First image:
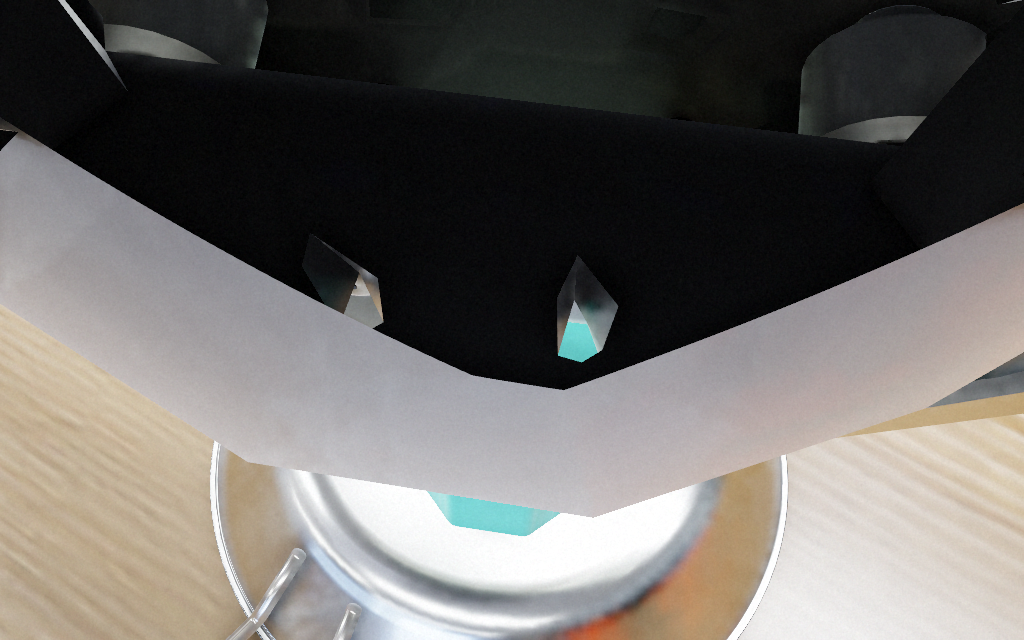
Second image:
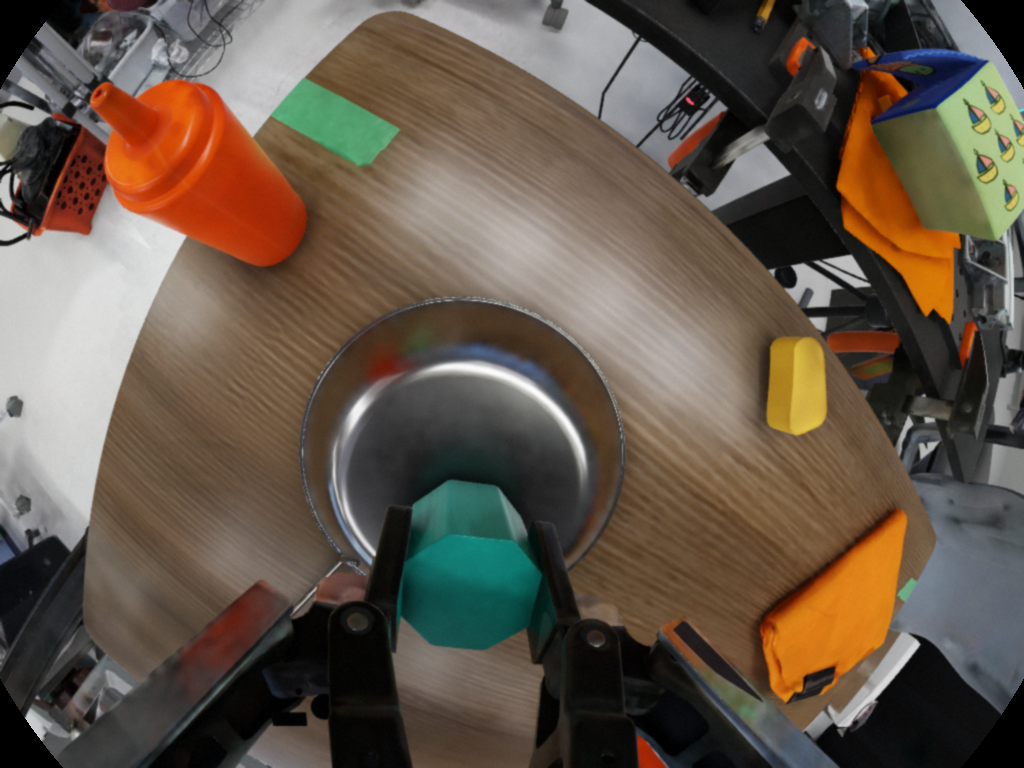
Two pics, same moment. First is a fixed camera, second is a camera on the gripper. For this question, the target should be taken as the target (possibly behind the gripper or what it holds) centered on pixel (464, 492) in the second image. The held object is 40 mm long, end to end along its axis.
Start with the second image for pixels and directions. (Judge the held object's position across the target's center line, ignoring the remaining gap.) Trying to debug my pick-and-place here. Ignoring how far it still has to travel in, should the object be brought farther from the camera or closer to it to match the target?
Closer
